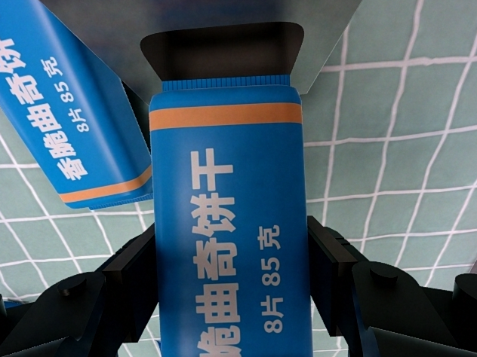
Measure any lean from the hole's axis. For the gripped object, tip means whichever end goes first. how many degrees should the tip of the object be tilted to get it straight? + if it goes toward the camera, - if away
-6°
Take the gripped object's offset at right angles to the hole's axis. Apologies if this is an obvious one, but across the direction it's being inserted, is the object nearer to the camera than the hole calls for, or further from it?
further
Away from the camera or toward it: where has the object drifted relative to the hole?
Away from it
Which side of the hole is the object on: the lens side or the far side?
the far side
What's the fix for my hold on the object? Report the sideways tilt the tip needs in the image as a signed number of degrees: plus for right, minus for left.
-2°
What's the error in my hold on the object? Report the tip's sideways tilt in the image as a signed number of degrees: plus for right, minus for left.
2°
